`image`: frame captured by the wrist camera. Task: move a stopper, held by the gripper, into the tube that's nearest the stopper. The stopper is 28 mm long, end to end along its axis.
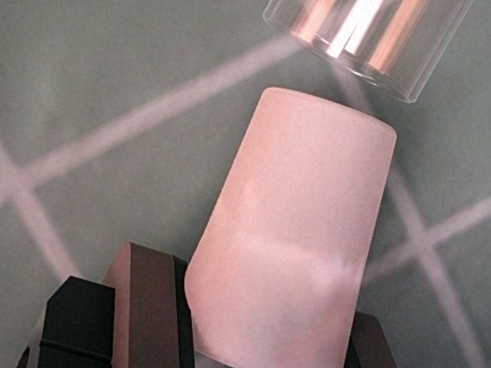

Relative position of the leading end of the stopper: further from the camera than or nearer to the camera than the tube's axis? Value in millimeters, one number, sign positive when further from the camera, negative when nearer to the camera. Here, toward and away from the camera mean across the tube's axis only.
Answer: -0.2
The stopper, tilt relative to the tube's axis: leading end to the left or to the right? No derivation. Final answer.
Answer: Left
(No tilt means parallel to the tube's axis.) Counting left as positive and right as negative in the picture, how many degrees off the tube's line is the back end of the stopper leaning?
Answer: -11°
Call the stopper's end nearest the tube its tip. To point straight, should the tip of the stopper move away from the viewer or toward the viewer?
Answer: toward
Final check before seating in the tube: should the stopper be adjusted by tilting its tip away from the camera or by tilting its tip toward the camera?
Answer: It should be adjusted by tilting its tip 14° toward the camera.
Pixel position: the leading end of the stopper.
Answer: (331, 109)
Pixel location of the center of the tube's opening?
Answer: (337, 59)
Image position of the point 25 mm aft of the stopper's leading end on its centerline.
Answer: (258, 328)
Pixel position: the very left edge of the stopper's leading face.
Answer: (264, 86)
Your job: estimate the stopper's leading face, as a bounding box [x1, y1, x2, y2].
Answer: [265, 84, 399, 132]
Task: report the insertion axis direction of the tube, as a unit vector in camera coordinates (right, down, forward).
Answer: [0.49, -0.87, -0.06]
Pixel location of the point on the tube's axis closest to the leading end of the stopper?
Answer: (314, 99)
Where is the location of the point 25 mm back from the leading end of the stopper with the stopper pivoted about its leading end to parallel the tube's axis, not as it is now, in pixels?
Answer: (224, 297)
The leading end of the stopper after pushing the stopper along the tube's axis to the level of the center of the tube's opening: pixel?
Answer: (354, 68)
